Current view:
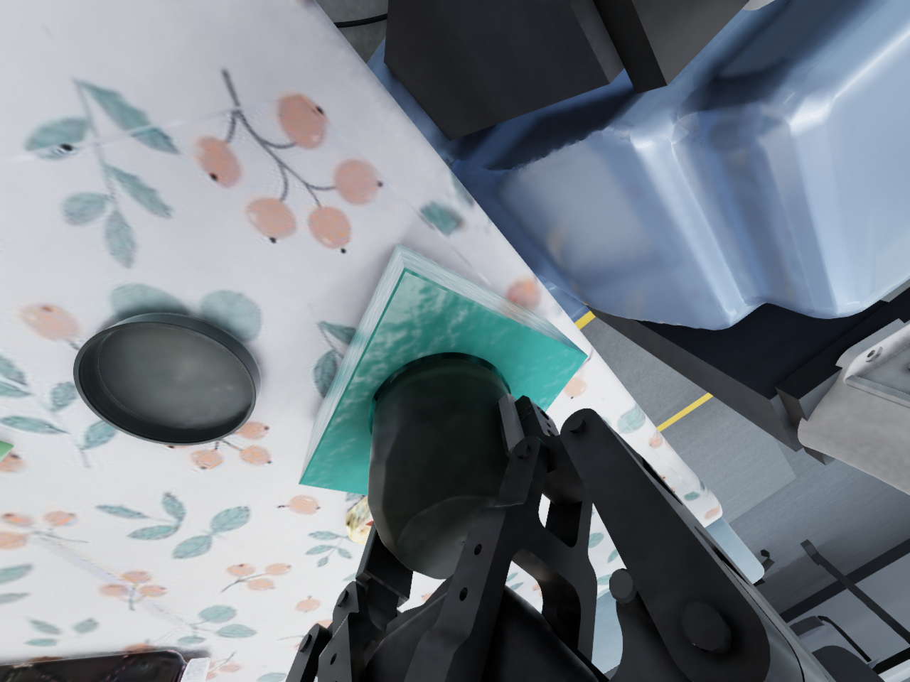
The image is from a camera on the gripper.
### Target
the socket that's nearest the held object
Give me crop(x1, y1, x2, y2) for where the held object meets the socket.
crop(330, 270, 640, 580)
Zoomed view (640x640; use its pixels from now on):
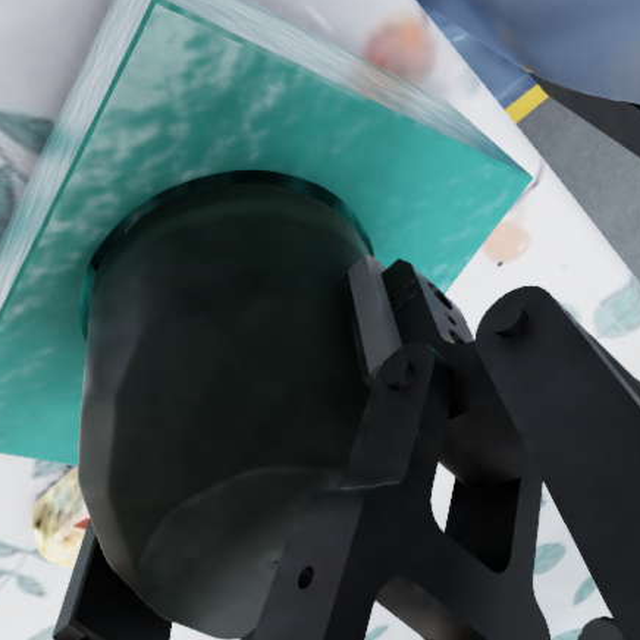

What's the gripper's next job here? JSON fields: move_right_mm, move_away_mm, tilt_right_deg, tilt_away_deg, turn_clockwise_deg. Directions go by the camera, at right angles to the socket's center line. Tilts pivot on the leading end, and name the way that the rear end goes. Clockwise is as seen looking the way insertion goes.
{"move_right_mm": -0.3, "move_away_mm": 0.3, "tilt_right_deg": 4, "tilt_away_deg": 4, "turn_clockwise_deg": 0}

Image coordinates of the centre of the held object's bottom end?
(237, 310)

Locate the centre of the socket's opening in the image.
(233, 300)

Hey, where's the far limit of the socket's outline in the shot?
(260, 398)

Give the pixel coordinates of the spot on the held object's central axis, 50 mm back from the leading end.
(262, 472)

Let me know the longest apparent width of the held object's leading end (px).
290 px

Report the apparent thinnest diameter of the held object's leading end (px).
230 px

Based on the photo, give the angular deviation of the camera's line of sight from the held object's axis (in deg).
39°

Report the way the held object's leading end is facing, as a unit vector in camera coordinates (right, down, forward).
[-0.12, -0.43, 0.90]

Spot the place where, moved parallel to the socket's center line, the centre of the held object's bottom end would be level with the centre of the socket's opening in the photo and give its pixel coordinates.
(234, 299)

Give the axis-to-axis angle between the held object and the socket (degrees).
6°
